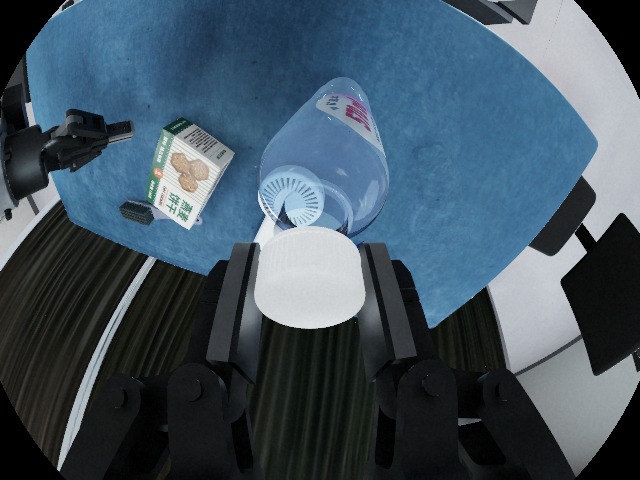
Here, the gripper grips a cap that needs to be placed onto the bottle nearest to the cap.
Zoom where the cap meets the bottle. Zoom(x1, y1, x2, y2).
zoom(210, 150, 400, 340)
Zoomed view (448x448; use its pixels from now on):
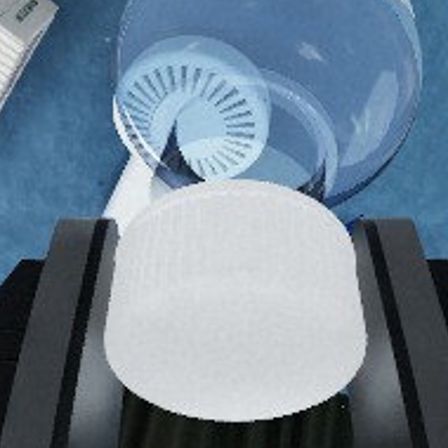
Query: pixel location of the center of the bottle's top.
(239, 160)
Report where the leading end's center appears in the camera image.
(235, 271)
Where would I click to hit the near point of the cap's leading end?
(256, 179)
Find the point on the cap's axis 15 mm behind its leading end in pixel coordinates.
(235, 367)
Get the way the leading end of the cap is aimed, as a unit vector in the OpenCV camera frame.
[-0.03, -0.68, 0.73]
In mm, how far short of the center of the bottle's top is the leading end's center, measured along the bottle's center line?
22.7 mm
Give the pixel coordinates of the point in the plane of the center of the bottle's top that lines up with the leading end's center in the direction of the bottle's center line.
(256, 164)
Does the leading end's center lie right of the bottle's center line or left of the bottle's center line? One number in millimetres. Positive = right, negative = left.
+2.8
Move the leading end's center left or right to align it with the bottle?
left
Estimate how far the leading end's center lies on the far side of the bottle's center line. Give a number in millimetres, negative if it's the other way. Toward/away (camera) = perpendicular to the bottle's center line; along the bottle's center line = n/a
+0.1
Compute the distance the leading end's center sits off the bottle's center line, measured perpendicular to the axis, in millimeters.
2.8 mm
